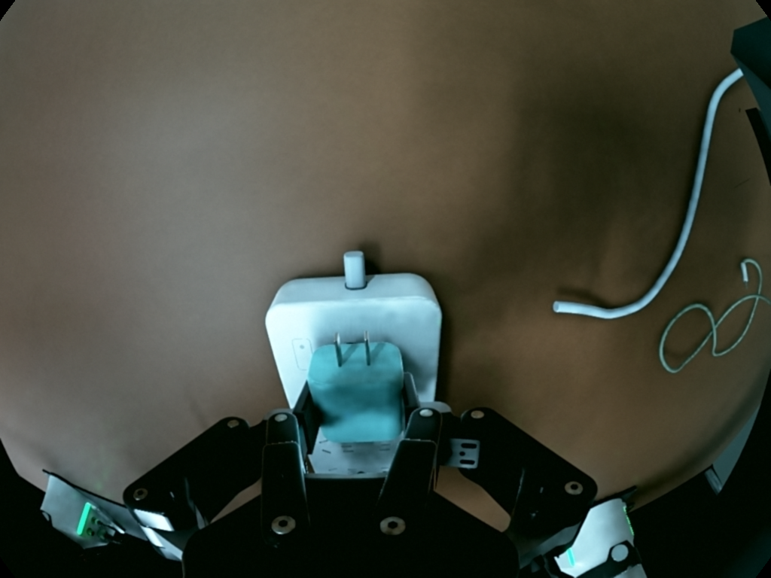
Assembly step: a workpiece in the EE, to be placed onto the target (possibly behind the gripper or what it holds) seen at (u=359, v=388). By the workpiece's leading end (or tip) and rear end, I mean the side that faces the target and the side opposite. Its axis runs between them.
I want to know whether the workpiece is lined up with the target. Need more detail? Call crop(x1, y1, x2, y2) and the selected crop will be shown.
crop(190, 140, 540, 490)
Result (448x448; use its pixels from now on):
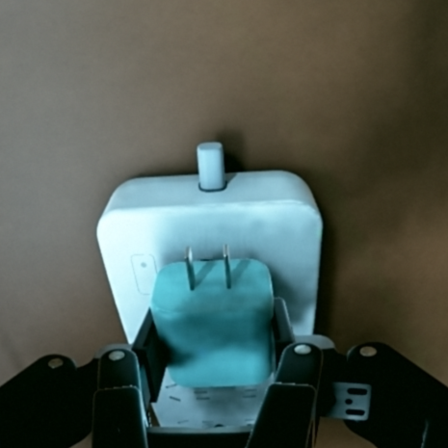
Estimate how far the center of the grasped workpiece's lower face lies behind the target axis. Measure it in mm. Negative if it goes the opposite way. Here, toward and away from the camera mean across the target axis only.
-14
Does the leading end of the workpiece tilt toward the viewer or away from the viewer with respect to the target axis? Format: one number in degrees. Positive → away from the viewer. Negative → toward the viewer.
0
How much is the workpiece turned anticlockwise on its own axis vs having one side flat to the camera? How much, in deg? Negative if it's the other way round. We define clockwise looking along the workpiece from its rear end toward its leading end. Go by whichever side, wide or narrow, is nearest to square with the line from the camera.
6
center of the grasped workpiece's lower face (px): (216, 299)
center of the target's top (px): (216, 318)
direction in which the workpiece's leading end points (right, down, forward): [-0.05, -0.47, 0.88]
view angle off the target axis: 45°
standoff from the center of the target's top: 3 mm
